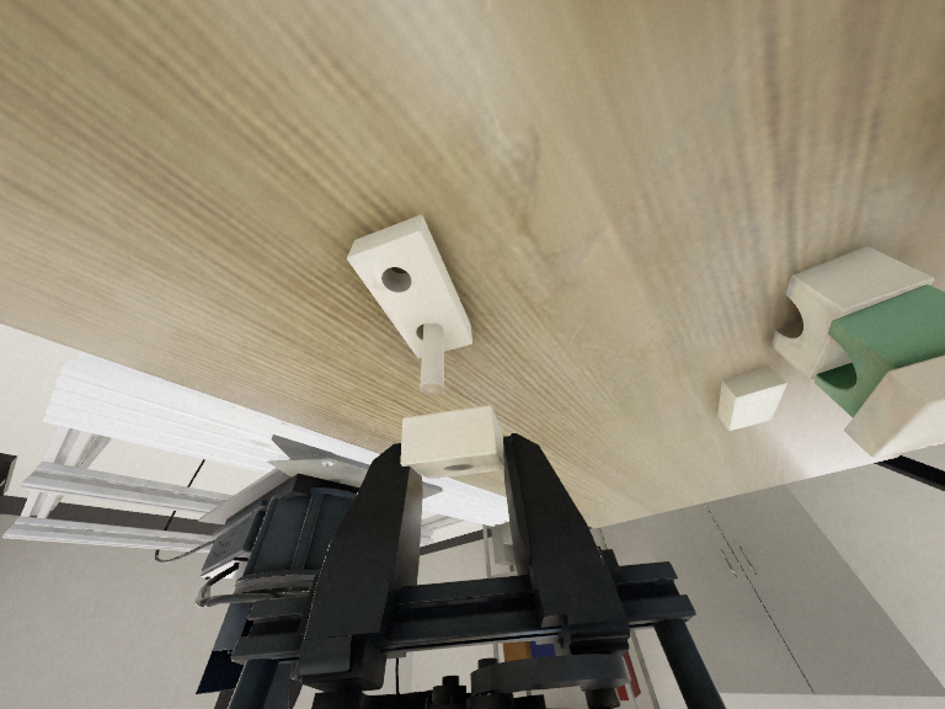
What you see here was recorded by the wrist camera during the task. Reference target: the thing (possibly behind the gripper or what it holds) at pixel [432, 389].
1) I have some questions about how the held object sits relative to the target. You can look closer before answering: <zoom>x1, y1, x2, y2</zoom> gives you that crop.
<zoom>370, 340, 540, 510</zoom>
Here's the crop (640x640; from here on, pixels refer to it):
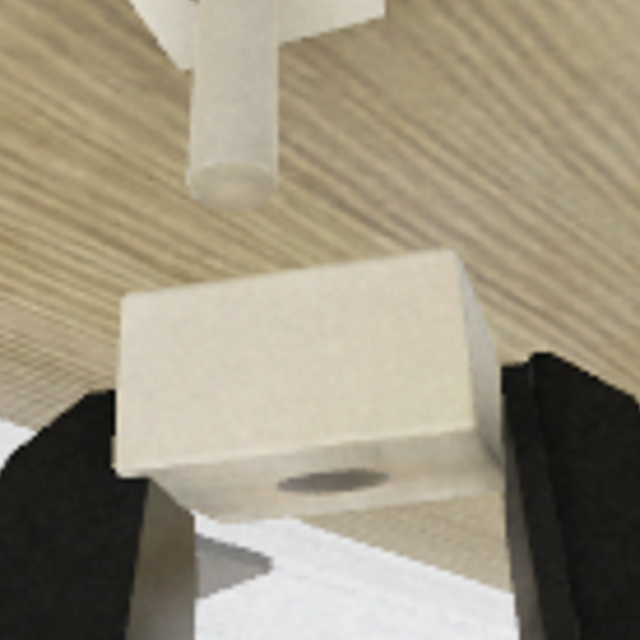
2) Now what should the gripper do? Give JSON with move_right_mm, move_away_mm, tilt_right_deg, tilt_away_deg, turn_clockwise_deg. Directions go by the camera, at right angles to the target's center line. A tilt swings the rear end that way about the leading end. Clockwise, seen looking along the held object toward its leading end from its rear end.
{"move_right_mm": -8.8, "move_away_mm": -3.3, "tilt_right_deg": -1, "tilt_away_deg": -11, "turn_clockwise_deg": 0}
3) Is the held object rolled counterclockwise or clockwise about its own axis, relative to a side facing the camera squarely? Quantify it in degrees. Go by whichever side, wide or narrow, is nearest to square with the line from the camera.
Counterclockwise, 13 degrees
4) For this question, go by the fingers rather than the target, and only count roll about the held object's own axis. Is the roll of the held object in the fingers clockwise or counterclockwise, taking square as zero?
Counterclockwise
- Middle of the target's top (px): (233, 188)
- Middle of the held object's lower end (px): (324, 319)
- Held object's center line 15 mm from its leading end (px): (332, 483)
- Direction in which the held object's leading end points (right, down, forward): [-0.08, -0.85, 0.53]
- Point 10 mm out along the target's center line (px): (231, 273)
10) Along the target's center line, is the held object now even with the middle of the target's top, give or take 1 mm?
No
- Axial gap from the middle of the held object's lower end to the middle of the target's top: 13.4 mm
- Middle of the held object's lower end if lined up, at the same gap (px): (230, 304)
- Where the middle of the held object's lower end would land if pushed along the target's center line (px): (319, 205)
